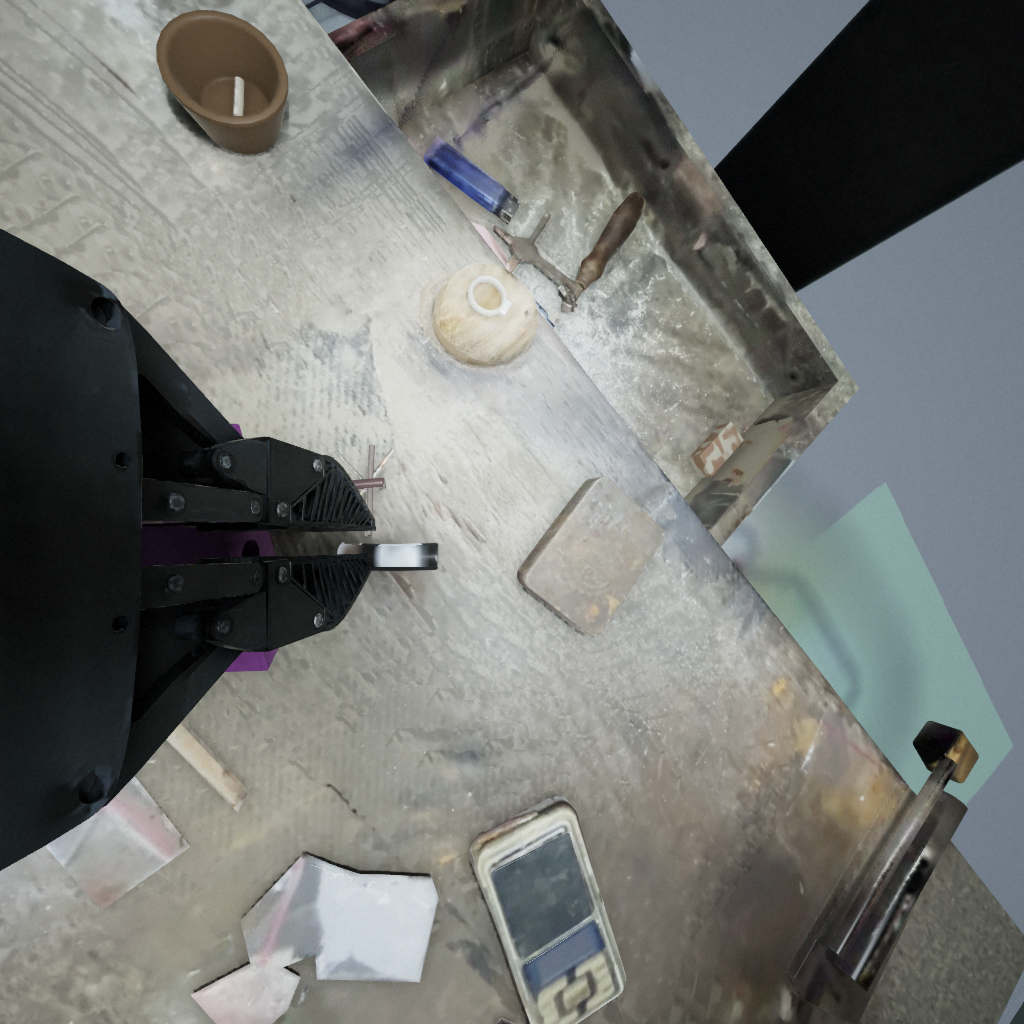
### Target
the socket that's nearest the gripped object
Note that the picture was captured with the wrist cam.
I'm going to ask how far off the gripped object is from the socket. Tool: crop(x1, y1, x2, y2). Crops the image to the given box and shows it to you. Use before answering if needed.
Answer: crop(200, 410, 490, 700)
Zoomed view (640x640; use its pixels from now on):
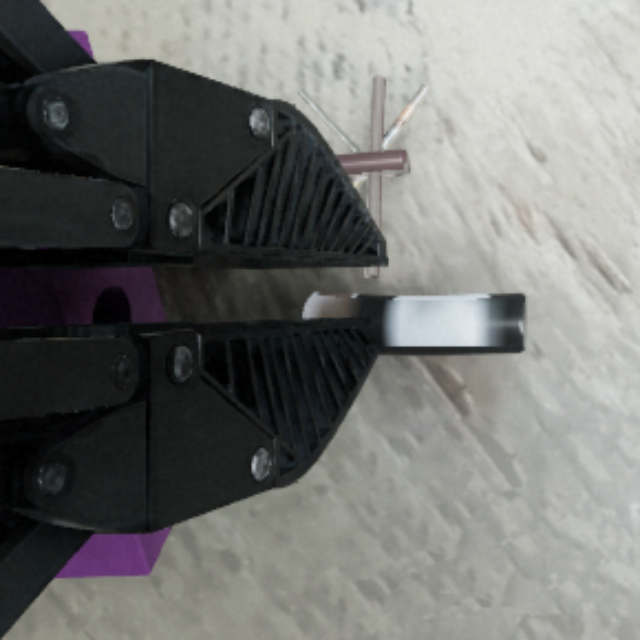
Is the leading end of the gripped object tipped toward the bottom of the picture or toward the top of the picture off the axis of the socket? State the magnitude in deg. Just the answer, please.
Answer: 1° up
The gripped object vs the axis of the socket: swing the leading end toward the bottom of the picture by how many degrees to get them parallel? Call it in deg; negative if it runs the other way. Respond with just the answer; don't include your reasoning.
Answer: +1
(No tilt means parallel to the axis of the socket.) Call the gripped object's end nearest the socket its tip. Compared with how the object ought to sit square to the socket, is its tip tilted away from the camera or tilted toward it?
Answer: Away from the camera
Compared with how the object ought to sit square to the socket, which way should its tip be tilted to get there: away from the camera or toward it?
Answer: Toward it
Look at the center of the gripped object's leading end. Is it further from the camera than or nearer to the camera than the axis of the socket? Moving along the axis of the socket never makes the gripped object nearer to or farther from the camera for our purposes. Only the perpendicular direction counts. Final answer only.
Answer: Further
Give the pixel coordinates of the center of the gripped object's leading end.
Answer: (309, 322)
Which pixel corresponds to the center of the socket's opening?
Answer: (112, 323)
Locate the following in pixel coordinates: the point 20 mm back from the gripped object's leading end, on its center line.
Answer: (417, 322)
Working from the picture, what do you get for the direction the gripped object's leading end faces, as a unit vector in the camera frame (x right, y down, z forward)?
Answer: [-1.00, -0.01, -0.03]
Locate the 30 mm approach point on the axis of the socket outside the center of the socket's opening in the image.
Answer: (286, 321)
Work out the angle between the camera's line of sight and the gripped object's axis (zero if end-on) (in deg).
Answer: 71
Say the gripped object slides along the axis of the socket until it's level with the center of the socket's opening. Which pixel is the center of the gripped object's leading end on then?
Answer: (127, 324)
